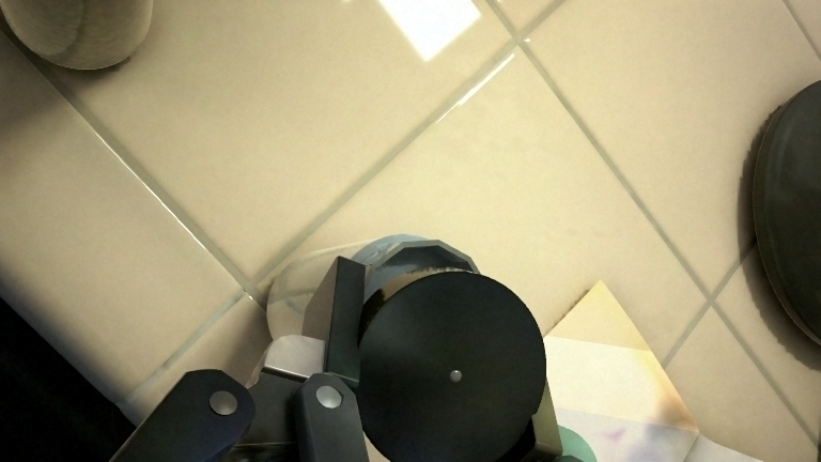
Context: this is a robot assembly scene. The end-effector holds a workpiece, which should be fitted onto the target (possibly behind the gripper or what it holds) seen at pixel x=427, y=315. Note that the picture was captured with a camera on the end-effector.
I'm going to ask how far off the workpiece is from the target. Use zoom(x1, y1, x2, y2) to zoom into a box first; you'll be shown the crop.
zoom(210, 42, 630, 462)
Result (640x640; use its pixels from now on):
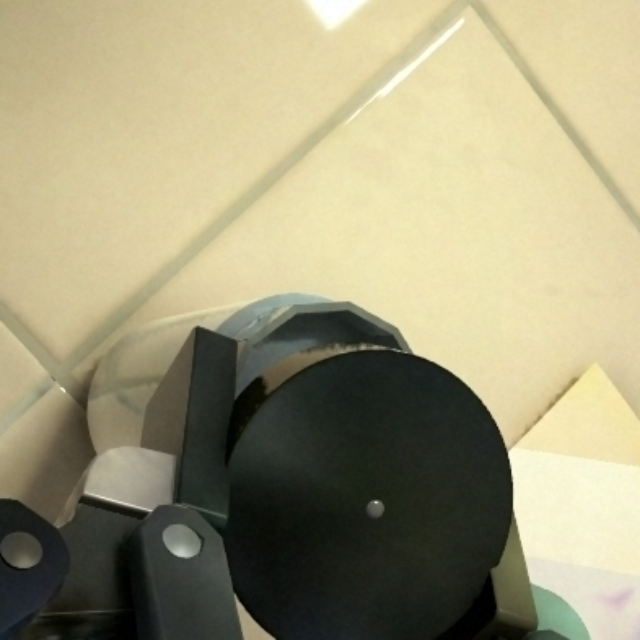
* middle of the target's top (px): (331, 417)
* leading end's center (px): (344, 488)
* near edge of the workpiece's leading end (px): (201, 471)
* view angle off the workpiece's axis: 24.1°
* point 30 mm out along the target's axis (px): (427, 422)
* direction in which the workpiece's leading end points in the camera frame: [-0.31, -0.05, 0.95]
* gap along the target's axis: 12 mm
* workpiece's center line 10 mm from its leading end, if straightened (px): (375, 494)
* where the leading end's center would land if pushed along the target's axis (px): (311, 482)
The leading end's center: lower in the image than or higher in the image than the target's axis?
lower
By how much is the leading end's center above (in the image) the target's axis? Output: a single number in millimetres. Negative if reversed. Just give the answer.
-11
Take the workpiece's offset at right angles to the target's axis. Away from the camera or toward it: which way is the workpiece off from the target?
toward
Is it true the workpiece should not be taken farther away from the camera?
No
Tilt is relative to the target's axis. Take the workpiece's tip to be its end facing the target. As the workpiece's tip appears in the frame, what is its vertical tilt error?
Tip tilted up
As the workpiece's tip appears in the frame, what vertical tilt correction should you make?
Tip tilted down
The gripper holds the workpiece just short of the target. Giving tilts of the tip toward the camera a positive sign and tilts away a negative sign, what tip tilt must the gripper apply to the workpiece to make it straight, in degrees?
+5.2°
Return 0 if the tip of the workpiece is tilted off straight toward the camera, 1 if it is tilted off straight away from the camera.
1
